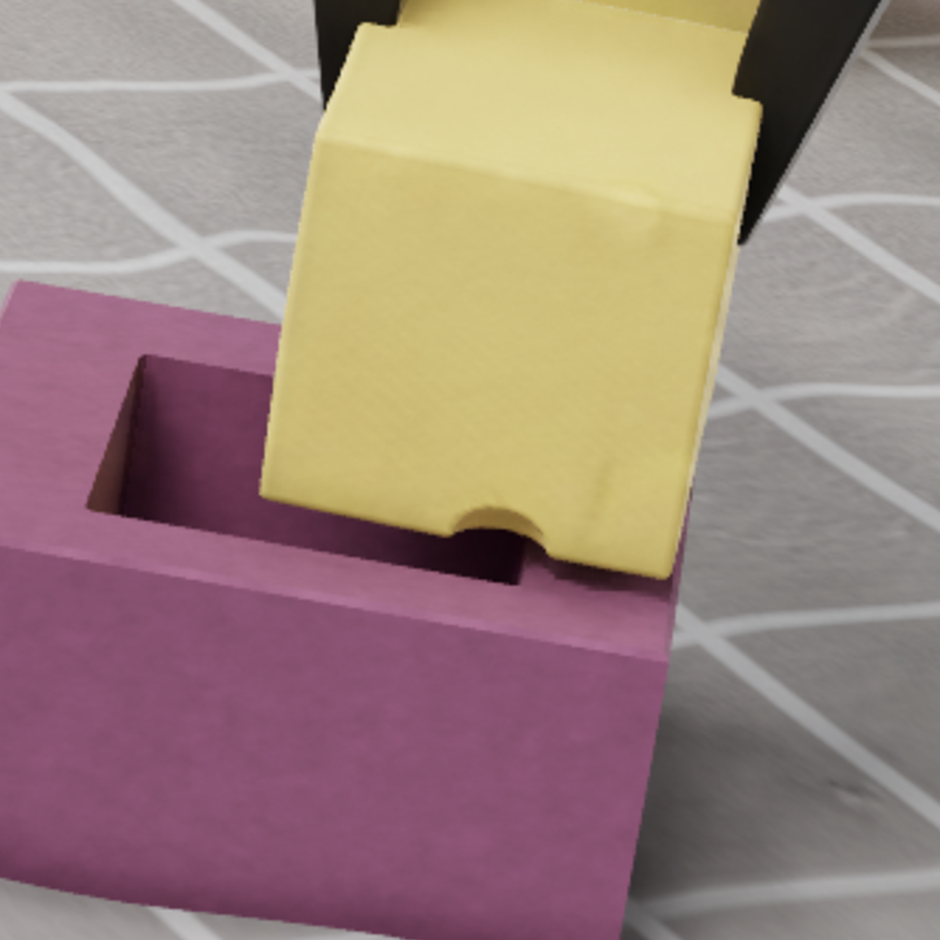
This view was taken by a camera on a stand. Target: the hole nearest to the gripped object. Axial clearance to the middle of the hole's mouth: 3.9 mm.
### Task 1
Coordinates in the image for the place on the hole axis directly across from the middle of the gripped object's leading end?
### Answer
(331, 423)

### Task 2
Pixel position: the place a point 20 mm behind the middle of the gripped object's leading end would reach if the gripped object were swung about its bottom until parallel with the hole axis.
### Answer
(530, 229)

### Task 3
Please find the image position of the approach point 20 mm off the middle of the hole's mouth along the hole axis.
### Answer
(358, 246)

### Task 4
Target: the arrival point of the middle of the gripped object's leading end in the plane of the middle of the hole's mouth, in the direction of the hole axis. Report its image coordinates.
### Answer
(486, 491)

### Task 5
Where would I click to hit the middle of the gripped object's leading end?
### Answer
(493, 449)

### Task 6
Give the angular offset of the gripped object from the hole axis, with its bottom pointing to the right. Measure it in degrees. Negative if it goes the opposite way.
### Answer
0

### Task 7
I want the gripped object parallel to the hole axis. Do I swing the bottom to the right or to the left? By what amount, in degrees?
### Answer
0°

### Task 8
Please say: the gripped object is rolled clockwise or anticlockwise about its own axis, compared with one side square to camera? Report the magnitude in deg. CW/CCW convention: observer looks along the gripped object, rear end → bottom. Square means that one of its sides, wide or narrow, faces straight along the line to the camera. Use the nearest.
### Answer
4° clockwise

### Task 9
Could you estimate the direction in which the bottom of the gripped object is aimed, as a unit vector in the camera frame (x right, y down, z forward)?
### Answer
[-0.13, 0.89, 0.45]

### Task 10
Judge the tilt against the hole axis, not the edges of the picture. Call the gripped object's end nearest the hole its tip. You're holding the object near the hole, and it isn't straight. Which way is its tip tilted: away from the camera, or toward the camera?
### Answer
away

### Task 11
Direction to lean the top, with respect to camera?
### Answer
Away from the camera.

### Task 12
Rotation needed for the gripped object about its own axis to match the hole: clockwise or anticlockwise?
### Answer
anticlockwise

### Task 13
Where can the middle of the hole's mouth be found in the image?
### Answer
(324, 466)

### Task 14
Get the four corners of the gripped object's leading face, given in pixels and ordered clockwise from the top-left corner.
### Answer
(329, 322), (718, 398), (668, 585), (256, 502)

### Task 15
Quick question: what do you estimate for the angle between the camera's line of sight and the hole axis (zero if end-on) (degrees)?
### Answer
68
